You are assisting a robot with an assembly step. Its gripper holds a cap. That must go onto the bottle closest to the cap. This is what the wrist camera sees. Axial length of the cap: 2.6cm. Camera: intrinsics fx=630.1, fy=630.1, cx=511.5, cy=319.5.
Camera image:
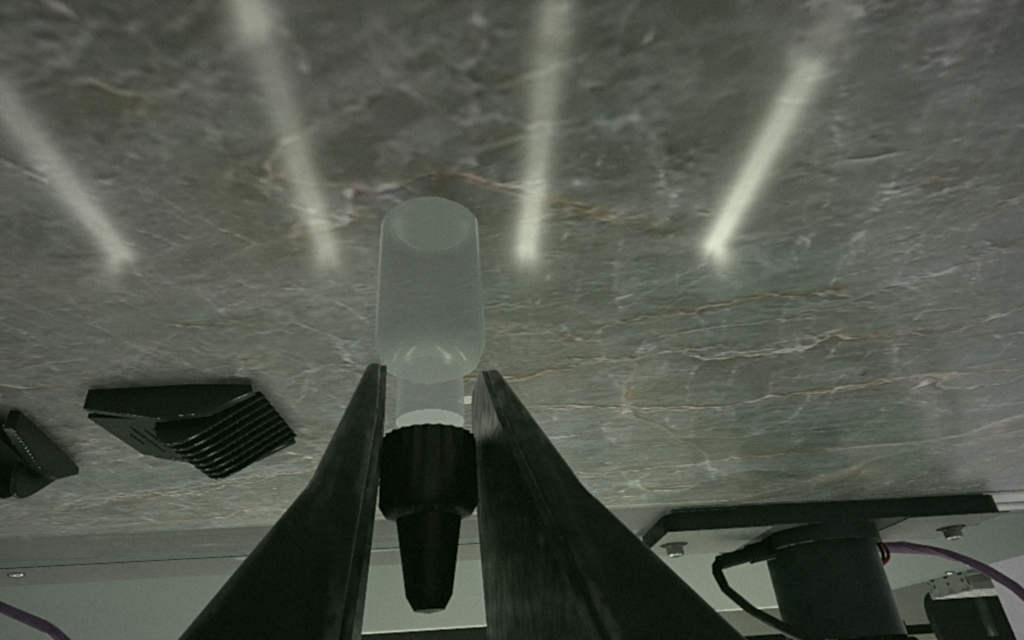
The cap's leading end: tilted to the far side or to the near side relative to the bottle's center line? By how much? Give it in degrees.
1° to the near side
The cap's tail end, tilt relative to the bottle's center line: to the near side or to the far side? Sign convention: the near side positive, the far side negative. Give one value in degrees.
-1
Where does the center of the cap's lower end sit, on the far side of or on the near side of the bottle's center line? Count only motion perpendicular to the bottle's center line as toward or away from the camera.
near side
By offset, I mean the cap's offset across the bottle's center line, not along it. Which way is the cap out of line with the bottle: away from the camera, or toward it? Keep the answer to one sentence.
It is out of line toward the camera.
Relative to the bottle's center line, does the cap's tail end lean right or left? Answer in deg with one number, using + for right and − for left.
0
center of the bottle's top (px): [430, 422]
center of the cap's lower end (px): [428, 439]
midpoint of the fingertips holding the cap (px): [432, 356]
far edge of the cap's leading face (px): [428, 454]
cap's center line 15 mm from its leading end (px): [429, 534]
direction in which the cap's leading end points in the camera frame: [-0.07, -0.87, 0.49]
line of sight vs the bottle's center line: 68°
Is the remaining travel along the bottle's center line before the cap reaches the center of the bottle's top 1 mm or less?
no
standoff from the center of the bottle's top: 0.0043 m
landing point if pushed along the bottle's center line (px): [428, 415]
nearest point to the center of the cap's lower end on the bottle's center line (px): [430, 446]
